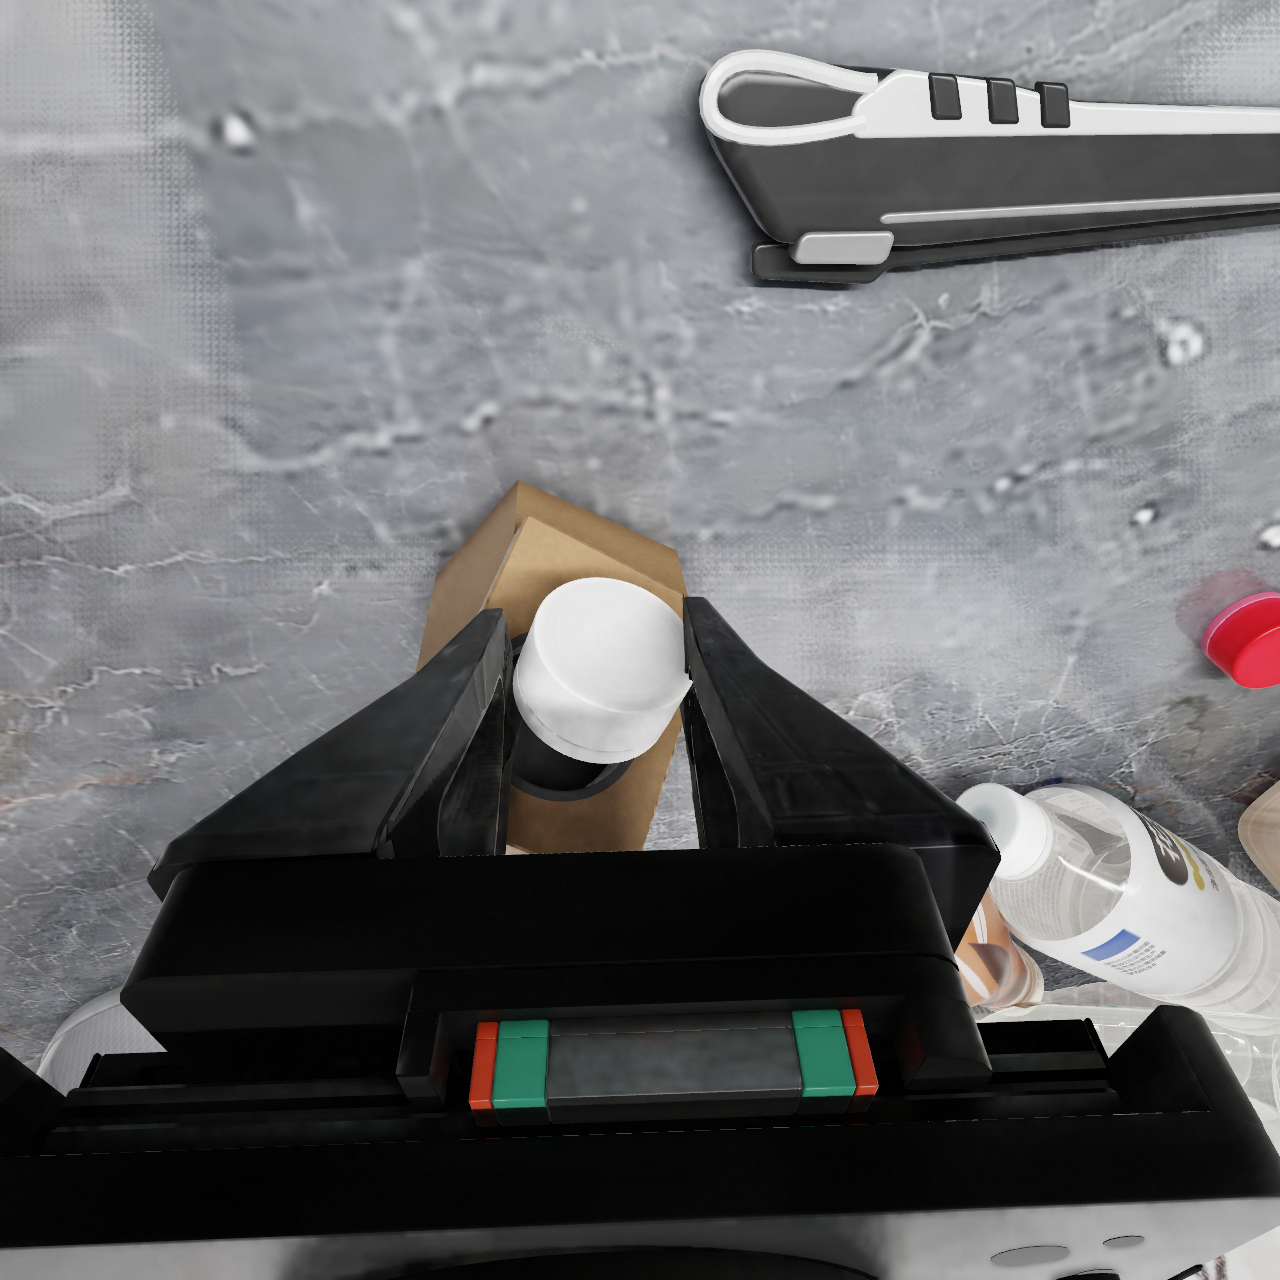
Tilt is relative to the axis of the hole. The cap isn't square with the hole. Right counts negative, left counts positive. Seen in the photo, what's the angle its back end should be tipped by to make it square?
-2°
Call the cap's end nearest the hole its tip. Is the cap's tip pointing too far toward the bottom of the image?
Yes
